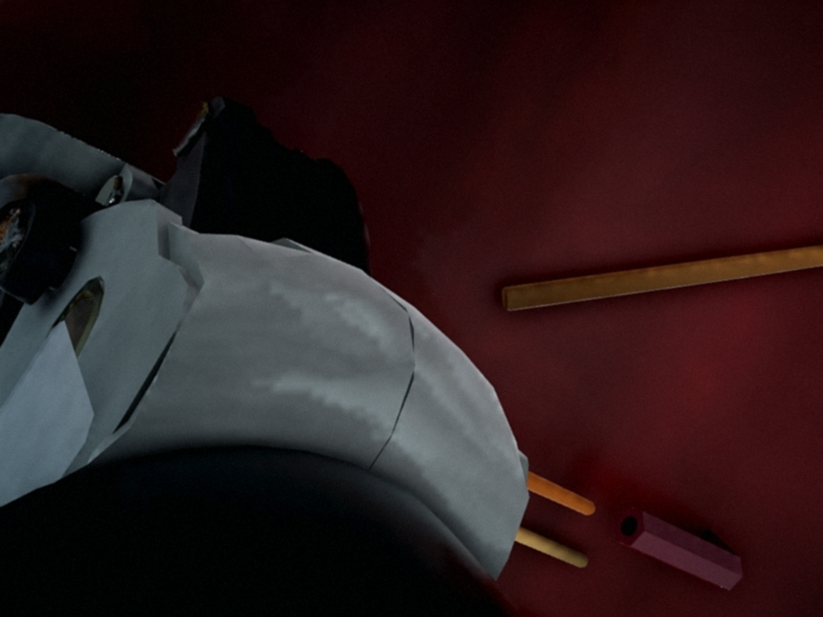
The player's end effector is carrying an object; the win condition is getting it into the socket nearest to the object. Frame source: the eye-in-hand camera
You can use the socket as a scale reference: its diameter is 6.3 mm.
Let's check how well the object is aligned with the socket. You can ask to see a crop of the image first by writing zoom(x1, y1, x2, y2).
zoom(530, 410, 710, 590)
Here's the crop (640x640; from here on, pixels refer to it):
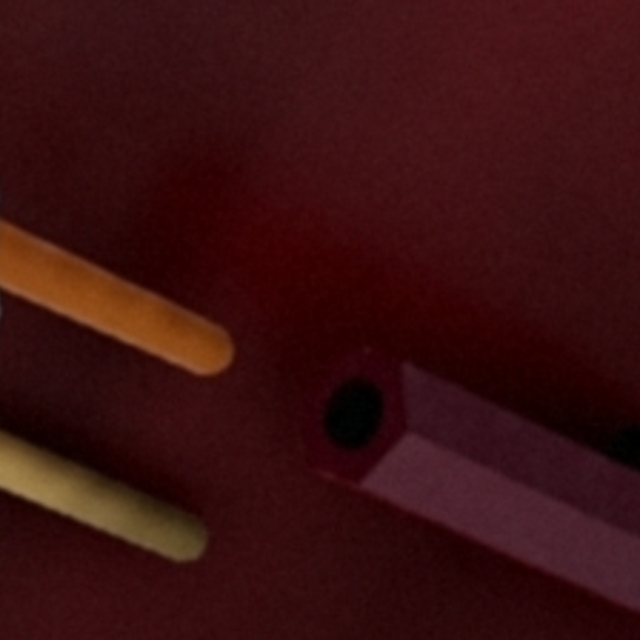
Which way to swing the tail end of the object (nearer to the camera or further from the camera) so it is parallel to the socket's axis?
further
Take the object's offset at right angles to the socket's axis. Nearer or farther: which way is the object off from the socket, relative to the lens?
Farther
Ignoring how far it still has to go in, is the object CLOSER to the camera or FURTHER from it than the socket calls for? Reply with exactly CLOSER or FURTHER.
FURTHER
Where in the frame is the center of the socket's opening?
(353, 413)
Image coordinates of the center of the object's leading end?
(218, 353)
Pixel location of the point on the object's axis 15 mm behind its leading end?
(104, 301)
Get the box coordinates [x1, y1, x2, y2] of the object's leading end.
[197, 329, 239, 378]
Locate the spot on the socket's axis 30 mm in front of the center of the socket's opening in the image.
(104, 299)
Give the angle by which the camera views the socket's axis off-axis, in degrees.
44
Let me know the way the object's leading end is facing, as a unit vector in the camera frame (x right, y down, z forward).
[0.73, 0.41, 0.55]
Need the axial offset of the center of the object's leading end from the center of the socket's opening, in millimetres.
10.3
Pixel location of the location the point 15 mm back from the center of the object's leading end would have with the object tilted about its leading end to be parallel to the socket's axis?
(93, 296)
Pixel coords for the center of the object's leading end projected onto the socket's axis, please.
(271, 375)
